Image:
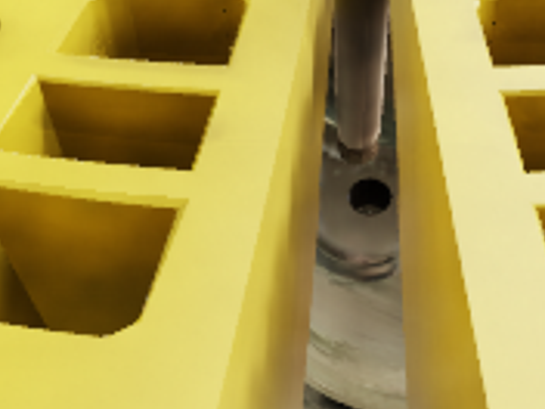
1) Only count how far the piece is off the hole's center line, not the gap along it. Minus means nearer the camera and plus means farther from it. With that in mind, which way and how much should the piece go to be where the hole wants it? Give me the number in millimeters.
-3.7 mm
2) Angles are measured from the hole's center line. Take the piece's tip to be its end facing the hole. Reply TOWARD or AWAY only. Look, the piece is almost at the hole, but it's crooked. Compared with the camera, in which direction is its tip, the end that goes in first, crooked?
AWAY
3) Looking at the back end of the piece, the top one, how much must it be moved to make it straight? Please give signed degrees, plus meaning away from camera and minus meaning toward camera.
+8.4°
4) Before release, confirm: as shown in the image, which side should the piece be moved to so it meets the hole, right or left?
Right
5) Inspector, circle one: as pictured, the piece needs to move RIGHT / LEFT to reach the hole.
Right
